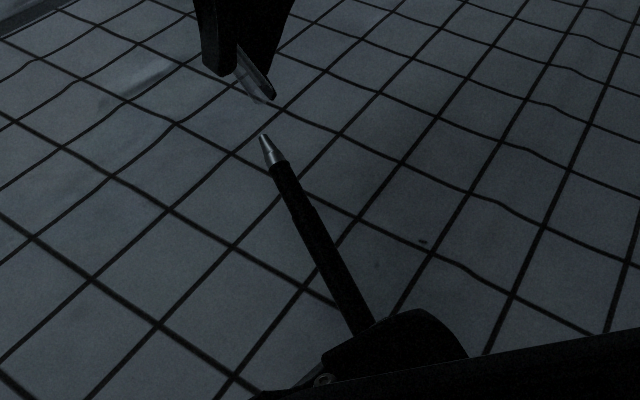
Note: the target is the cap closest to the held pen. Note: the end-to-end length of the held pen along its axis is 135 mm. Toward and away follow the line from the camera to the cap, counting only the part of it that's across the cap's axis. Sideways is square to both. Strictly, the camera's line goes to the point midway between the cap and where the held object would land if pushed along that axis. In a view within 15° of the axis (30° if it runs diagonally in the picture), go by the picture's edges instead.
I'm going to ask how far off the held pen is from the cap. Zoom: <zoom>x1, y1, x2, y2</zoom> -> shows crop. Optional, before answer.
<zoom>170, 30, 340, 200</zoom>
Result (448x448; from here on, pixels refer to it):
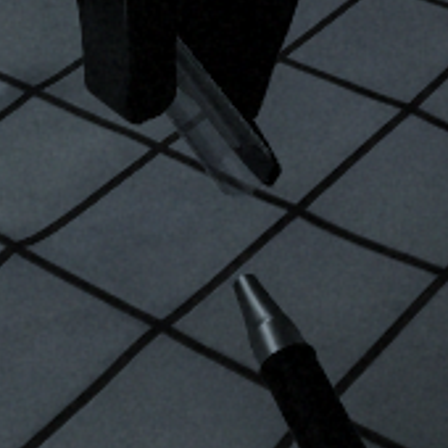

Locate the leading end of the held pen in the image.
(243, 280)

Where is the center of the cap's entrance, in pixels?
(244, 170)

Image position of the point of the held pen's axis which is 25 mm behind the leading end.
(315, 415)

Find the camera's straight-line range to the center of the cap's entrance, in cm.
21.8 cm

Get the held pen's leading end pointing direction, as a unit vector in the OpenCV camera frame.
[-0.44, -0.80, 0.40]

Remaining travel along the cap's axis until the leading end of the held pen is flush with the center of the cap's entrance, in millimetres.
20 mm

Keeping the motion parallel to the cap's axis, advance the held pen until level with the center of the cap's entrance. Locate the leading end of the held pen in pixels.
(189, 202)

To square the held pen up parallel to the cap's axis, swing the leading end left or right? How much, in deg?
Left, 6°

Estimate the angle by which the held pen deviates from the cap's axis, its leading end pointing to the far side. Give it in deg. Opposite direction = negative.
-12
